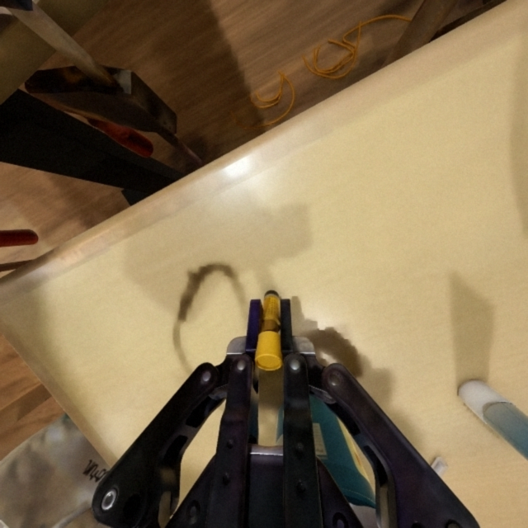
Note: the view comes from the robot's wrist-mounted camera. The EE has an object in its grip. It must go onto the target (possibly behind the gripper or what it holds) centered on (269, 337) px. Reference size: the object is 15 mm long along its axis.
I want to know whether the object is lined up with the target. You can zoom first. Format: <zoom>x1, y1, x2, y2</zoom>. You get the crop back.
<zoom>220, 270, 320, 370</zoom>
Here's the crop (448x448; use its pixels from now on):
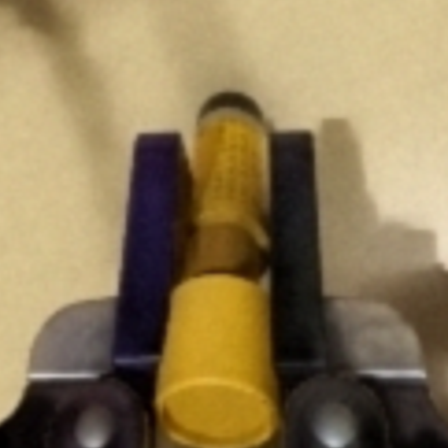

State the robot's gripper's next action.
Swing the object's rear end 18° nearer to the camera, pivoting on its leading end. Shift the object 1.7 mm further from the camera. Then guide it straight on.

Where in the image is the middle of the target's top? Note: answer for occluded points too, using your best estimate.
(220, 304)

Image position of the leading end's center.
(222, 309)

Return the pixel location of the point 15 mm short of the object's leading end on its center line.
(216, 415)

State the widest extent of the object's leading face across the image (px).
111 px

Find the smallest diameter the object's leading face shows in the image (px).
71 px

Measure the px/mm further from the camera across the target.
6.2

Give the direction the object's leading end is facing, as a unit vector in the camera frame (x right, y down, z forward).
[0.07, -0.52, 0.85]

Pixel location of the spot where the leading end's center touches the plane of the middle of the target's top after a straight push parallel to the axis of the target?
(222, 294)
